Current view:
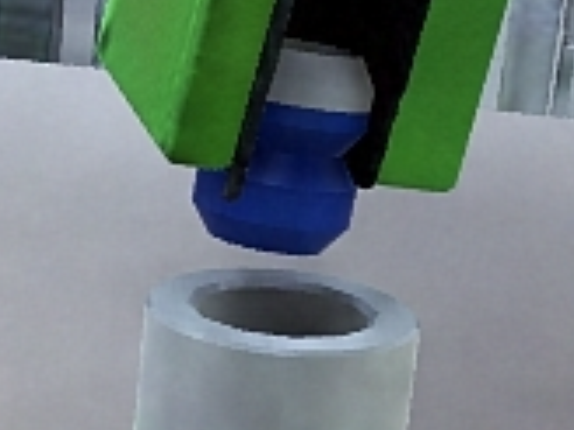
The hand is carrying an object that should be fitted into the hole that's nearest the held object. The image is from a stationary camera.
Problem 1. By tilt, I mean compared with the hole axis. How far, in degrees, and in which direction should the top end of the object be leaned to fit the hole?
5° to the left
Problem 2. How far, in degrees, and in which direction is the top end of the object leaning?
5° to the right
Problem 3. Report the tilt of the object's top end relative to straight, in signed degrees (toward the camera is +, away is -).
-6°
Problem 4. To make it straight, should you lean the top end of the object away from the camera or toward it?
toward
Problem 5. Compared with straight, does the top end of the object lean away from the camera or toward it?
away
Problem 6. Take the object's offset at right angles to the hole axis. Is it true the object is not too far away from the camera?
No
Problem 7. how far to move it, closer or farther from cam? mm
closer, 4.8 mm
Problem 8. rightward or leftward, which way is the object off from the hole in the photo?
leftward
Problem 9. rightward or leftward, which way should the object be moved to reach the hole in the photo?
rightward
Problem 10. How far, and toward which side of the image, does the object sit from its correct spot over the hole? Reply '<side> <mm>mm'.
left 2.0mm
